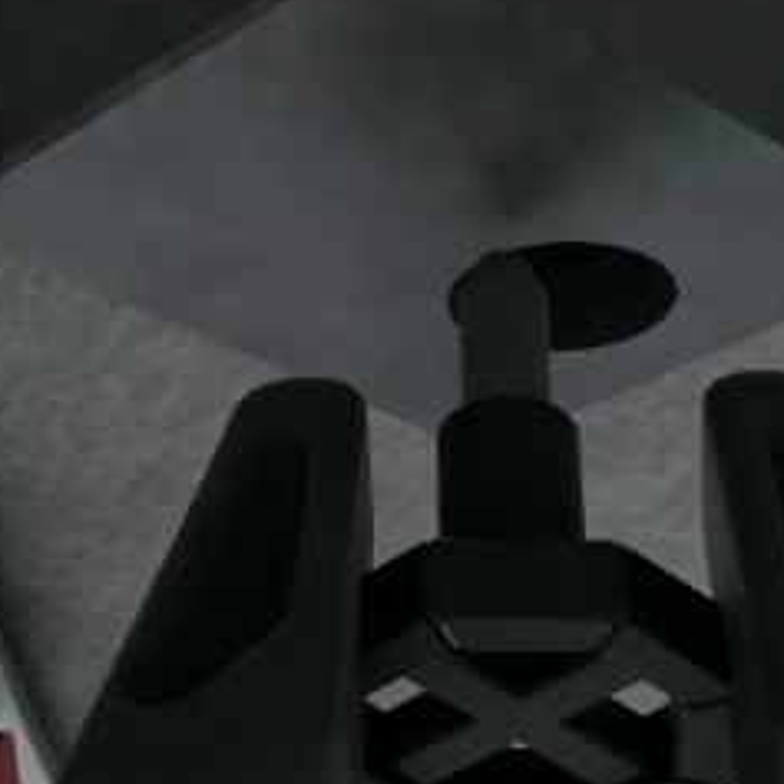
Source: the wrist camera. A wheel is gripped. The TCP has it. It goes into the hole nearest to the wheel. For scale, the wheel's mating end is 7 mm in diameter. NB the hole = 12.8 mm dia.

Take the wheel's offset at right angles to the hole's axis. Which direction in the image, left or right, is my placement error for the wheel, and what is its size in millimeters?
Left, 3.1 mm
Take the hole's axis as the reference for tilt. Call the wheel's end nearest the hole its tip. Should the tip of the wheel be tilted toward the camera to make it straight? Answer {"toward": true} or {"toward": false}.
{"toward": true}
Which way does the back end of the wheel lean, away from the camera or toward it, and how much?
Toward the camera, 11 degrees.
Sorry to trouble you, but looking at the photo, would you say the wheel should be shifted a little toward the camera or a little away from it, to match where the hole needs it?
away
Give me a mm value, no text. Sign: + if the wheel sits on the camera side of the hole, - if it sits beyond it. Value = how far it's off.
9.3
